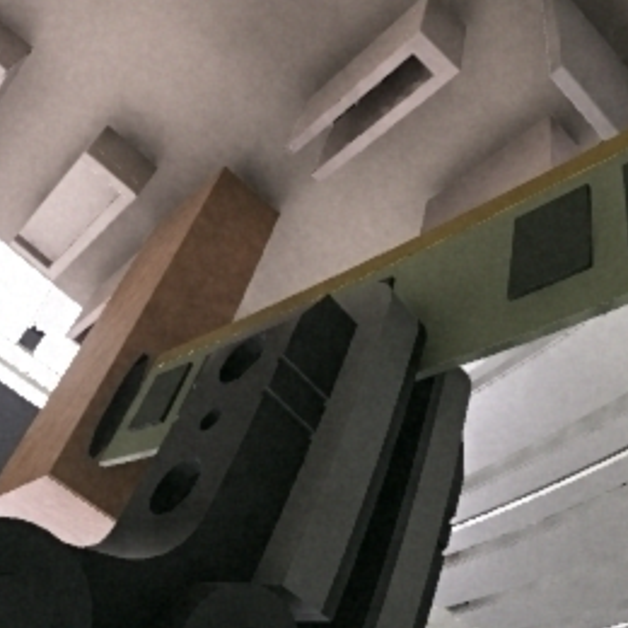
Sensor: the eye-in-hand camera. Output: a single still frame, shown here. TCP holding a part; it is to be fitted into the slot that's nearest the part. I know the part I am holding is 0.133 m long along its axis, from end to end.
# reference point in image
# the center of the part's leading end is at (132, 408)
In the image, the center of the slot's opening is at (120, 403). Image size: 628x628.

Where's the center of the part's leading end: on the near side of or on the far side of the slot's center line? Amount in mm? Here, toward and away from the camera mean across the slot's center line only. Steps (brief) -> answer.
Leading end at (132, 408), slot at (120, 403)
Gap along the axis ≈ 8.3 mm
Pushed straight in, it lands at (110, 420)
Its miss has a component of 16.5 px to the near side
Scale that way ≈ 4.36 px/mm
Offset = 16.5 / 4.36 = 3.8 mm
Final answer: 3.8 mm to the near side
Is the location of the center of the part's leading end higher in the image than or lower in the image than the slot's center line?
Lower
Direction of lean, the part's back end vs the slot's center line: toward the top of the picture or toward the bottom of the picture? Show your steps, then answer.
Leading end at (132, 408)
50 mm back along its center line: (340, 332)
If it were straight, that would be at (323, 300)
The difference has a component of 36.4 px toward the bottom of the picture
At about 7.58 px/mm, that's 36.4 / 7.58 = 4.8 mm
Its back end leans asin(4.8 / 50) = 6° that way, so its leading end points toward the top of the picture
Final answer: Down
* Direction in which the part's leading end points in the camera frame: [-0.57, 0.39, 0.72]
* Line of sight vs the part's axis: 35 degrees
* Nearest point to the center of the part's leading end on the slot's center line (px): (142, 391)
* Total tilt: 6 degrees
